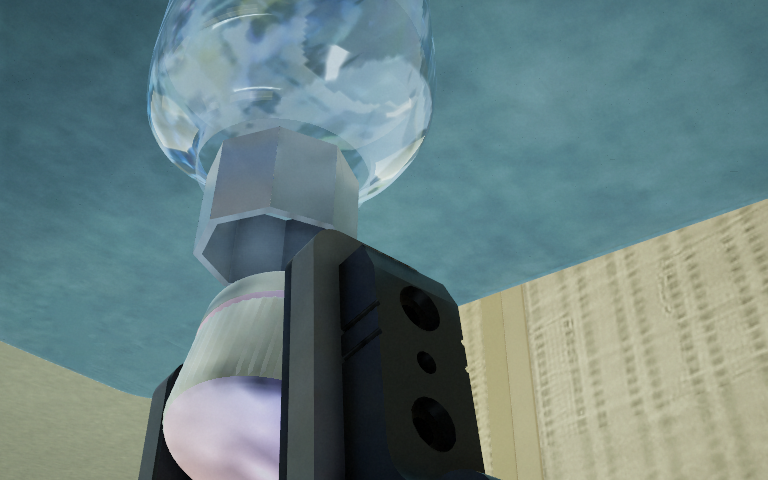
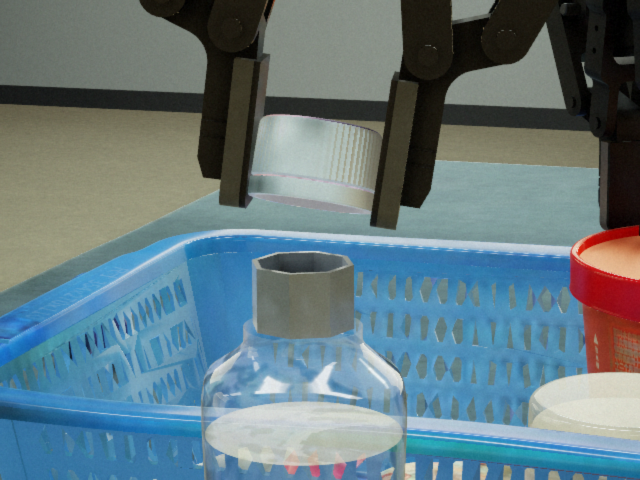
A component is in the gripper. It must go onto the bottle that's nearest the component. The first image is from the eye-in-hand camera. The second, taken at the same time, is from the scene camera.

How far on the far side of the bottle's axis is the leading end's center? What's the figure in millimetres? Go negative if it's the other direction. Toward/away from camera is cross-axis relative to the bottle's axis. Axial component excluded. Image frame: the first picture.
1
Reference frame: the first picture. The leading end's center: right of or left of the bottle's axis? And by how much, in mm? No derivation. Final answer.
Right, 6 mm
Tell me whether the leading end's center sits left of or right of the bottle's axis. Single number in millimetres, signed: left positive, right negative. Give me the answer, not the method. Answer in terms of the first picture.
-6
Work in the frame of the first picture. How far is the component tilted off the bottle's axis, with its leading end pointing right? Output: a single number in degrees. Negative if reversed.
9.9
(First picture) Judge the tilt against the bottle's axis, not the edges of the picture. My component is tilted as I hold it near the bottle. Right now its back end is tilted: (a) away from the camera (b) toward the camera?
b
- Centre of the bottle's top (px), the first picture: (274, 257)
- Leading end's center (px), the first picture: (304, 349)
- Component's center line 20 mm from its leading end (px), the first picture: (271, 455)
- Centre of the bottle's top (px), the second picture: (302, 262)
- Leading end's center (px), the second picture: (310, 204)
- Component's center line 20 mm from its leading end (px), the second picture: (322, 126)
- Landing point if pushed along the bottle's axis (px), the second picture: (310, 267)
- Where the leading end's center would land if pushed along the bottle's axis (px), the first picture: (311, 262)
